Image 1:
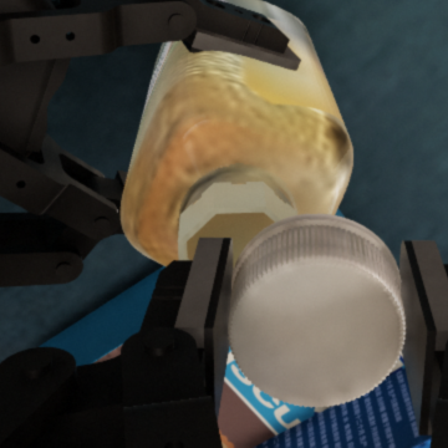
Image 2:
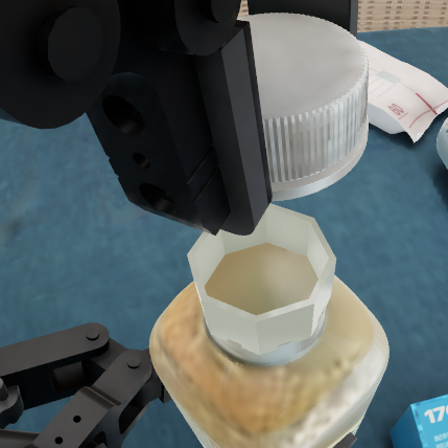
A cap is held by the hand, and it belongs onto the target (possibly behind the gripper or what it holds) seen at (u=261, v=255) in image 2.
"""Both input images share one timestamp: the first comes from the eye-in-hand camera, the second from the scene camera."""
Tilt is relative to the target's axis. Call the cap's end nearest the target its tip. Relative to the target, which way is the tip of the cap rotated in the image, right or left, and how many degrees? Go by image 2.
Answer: Right, 3 degrees
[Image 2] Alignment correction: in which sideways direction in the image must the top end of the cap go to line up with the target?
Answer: Right
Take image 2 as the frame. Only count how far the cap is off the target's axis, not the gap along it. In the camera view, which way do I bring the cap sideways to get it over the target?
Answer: To the left
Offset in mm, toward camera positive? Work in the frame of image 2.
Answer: -15 mm
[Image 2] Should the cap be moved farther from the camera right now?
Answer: No
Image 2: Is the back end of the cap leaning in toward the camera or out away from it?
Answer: toward
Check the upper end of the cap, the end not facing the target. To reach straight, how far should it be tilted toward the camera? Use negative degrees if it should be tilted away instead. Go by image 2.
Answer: -4°
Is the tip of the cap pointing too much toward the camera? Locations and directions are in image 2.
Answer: No
